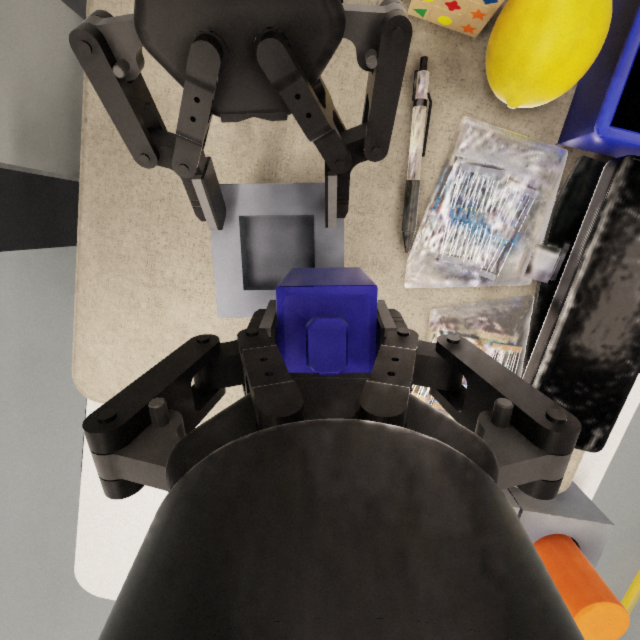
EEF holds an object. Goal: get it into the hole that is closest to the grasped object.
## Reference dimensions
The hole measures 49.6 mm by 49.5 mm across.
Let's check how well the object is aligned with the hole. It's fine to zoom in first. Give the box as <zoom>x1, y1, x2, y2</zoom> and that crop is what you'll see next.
<zoom>200, 200, 460, 460</zoom>
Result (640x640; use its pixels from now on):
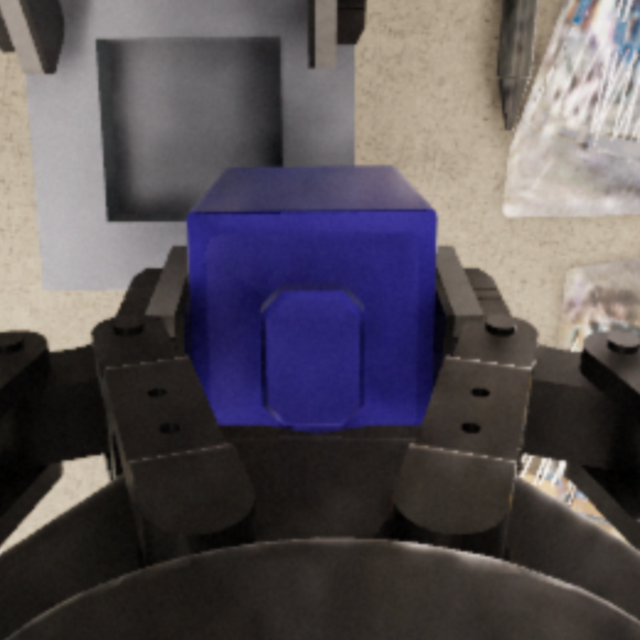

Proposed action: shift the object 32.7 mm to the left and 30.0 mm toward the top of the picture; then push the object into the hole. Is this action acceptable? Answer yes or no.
Yes. It's already straight, so go ahead.

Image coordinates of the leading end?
(311, 250)

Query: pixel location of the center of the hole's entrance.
(191, 131)

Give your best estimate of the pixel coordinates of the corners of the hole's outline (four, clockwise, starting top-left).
(94, 37), (281, 34), (284, 221), (106, 222)

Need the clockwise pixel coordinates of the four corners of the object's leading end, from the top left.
(224, 166), (396, 164), (394, 330), (229, 332)

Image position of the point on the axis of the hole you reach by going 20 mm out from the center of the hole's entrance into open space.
(180, 137)

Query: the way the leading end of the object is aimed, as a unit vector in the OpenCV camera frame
[0.01, -0.24, 0.97]

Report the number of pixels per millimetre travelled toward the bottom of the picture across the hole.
3.7

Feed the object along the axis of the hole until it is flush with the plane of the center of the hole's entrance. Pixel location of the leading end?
(311, 241)

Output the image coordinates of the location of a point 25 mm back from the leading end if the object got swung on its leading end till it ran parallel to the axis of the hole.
(309, 271)
